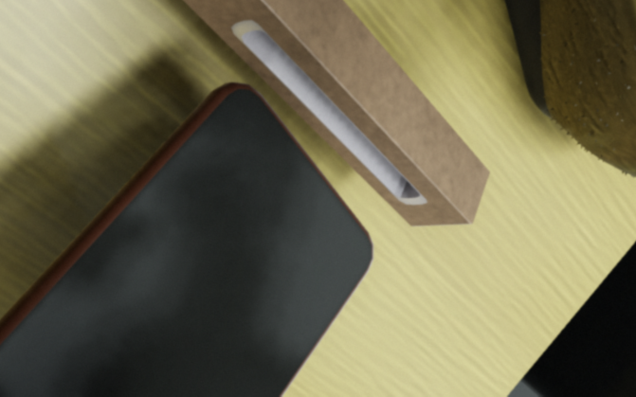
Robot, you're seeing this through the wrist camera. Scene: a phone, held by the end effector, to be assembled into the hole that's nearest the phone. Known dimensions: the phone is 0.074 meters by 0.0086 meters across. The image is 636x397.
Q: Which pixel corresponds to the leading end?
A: (311, 165)
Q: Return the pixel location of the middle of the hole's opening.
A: (336, 122)
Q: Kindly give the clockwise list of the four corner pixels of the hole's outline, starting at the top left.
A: (237, 35), (260, 28), (422, 197), (398, 198)
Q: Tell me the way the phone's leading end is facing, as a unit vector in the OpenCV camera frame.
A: [0.55, -0.71, 0.44]
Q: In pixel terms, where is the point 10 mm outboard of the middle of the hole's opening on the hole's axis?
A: (323, 150)
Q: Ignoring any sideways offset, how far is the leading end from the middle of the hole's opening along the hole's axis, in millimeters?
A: 9 mm
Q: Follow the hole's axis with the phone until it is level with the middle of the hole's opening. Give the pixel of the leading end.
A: (322, 142)
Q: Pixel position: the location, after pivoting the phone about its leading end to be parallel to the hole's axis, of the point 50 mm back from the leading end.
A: (239, 319)
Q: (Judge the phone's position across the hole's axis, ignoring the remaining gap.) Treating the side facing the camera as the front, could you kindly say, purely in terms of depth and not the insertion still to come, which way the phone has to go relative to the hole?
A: Toward the front
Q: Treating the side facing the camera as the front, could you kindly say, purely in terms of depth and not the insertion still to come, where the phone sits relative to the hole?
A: Behind it
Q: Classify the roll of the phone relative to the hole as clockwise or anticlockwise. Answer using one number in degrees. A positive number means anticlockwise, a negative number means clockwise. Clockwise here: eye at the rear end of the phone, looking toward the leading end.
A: 0.9
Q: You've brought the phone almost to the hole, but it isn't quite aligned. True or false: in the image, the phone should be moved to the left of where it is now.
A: False
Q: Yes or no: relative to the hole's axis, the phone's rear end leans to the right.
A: No
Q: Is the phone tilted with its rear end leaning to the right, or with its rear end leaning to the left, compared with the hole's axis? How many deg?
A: Left, 11.9 degrees
